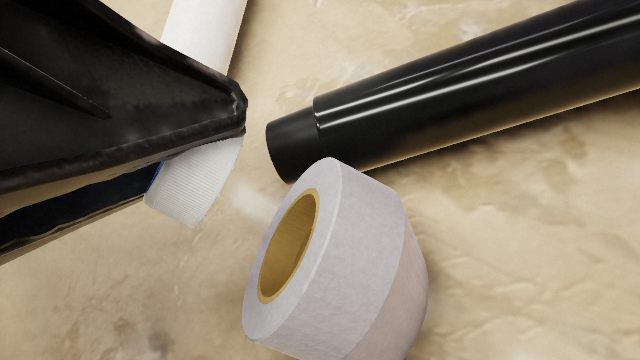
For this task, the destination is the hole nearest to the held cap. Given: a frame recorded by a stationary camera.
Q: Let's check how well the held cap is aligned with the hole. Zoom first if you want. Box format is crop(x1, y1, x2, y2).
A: crop(150, 80, 430, 360)
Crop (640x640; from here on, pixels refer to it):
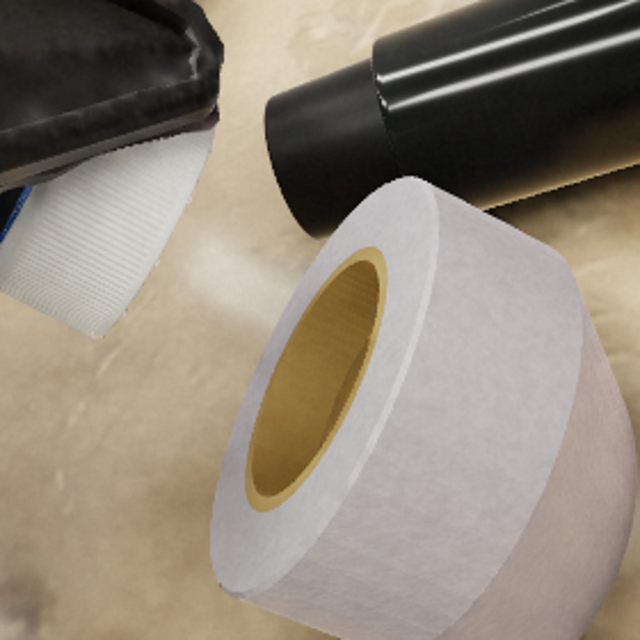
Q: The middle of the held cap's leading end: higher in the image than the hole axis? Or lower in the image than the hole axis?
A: higher
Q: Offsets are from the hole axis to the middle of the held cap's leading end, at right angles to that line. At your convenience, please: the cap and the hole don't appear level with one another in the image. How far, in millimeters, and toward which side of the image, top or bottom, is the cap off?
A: Toward the top, 8 mm
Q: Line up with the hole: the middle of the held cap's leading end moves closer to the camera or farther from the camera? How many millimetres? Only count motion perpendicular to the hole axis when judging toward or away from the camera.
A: 4 mm closer
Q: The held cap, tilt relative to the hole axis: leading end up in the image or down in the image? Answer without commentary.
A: down
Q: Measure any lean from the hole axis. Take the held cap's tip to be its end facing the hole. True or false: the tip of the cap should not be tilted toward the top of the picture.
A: False
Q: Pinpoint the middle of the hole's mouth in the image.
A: (312, 375)
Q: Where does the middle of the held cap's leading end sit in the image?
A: (156, 227)
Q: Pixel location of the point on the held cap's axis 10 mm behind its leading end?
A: (81, 188)
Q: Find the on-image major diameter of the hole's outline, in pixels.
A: 258
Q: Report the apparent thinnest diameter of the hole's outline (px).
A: 76
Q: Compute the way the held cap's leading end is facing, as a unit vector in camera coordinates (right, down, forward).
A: [0.84, 0.46, 0.30]
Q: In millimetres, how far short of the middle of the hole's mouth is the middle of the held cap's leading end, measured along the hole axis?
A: 25 mm
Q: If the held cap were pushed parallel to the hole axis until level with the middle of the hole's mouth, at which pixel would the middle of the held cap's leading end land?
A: (333, 311)
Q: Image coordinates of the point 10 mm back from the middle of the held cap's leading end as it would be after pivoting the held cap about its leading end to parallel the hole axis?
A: (79, 190)
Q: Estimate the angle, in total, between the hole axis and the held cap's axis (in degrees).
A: 2
